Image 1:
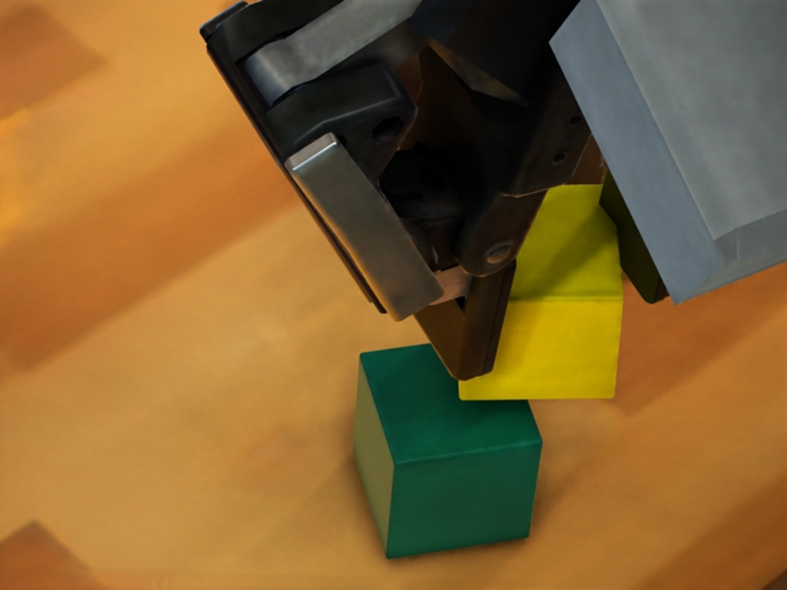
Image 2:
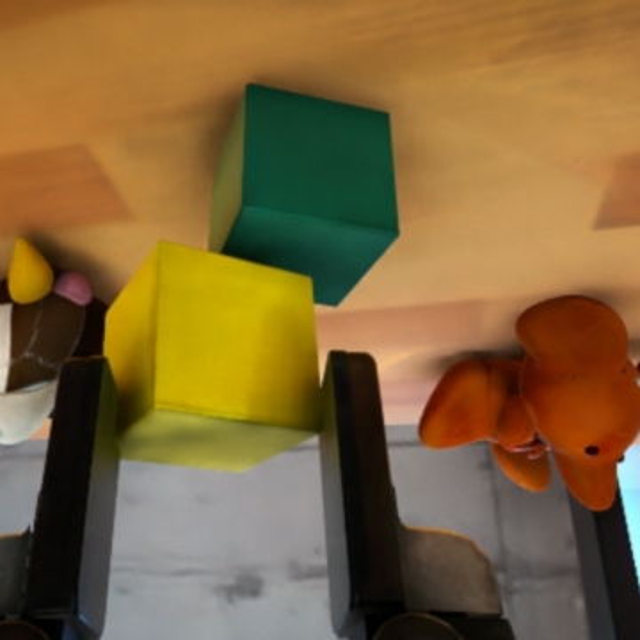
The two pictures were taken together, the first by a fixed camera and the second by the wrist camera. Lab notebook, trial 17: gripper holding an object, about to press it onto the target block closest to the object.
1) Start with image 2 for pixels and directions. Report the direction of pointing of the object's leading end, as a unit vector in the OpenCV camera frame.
[-0.01, -0.89, 0.45]
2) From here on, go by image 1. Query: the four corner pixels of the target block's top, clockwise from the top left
[357, 350], [504, 330], [545, 442], [394, 464]
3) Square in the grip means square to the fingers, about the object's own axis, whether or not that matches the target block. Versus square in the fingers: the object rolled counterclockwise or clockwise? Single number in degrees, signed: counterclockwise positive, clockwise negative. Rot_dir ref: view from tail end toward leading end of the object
-27
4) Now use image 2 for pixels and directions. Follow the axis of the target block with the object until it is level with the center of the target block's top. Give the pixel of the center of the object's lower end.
[206, 259]
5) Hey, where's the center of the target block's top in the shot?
[295, 263]
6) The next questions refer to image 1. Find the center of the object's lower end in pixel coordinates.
[532, 343]
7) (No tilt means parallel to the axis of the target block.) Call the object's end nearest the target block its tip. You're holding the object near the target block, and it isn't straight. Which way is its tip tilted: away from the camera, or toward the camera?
away
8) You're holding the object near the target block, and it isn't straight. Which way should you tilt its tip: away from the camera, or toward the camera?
toward
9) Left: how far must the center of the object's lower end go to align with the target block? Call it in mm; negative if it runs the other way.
14.4
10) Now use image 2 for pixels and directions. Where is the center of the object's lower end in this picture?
[204, 294]
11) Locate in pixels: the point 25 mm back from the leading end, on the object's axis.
[204, 423]
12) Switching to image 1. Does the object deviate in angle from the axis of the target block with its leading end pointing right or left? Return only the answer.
Right
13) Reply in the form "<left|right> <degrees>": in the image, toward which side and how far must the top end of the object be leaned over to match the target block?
right 3
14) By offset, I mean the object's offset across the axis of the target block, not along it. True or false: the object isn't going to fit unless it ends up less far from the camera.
True
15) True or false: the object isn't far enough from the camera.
False
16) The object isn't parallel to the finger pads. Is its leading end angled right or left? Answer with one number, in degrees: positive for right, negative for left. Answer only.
0
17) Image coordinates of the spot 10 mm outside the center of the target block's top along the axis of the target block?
[454, 360]
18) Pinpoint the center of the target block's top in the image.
[450, 395]
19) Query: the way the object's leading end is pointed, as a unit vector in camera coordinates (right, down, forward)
[-0.01, 0.67, 0.74]
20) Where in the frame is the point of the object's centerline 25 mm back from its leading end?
[538, 254]
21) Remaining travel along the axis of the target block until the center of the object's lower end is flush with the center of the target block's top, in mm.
7.8 mm
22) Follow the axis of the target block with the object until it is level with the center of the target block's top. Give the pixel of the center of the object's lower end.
[529, 370]
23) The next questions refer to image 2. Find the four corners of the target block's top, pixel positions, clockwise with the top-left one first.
[241, 206], [402, 235], [337, 309], [203, 287]
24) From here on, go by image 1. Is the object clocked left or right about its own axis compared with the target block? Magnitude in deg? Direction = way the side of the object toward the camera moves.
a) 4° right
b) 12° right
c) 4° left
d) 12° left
d
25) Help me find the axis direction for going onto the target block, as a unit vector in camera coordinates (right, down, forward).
[-0.06, 0.69, 0.72]
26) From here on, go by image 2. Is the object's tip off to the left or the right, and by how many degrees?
The left, 3°
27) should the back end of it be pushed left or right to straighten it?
left
